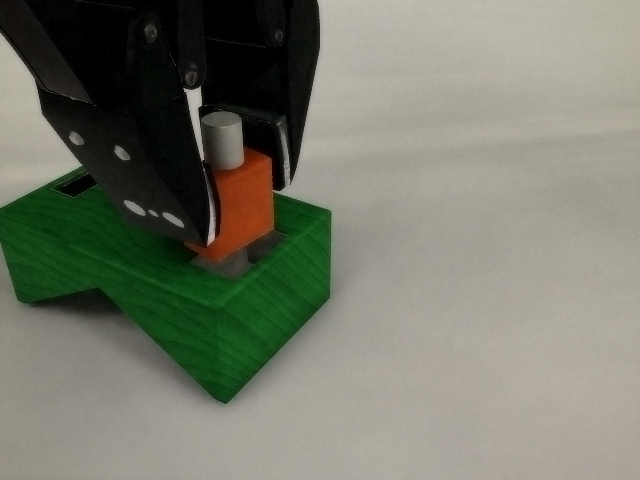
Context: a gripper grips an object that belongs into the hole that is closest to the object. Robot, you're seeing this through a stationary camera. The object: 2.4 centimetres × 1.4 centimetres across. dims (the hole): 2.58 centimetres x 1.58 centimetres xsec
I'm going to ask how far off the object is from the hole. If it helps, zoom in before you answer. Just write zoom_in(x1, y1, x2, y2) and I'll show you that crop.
zoom_in(120, 70, 410, 360)
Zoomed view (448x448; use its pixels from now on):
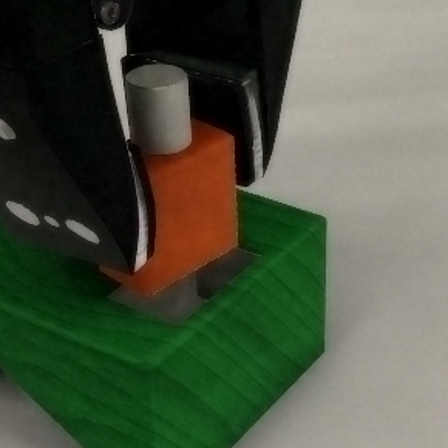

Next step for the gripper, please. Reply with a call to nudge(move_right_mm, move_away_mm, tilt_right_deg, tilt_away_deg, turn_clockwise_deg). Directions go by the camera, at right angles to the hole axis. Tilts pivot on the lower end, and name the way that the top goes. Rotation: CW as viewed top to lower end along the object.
nudge(2.4, 2.5, 0, 0, -10)

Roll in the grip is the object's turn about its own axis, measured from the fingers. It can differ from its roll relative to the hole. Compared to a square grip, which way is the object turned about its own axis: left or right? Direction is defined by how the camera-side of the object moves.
left

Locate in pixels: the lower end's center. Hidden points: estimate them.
(171, 262)

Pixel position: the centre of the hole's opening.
(185, 272)

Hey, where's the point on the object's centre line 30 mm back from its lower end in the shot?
(158, 109)

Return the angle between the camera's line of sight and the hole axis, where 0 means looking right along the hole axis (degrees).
56°

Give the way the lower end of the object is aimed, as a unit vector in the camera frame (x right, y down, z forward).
[0.00, 0.84, 0.55]

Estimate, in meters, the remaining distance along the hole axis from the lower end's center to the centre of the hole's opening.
0.0041 m

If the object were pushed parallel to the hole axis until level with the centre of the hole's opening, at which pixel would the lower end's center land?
(172, 281)

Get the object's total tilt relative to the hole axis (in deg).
0°
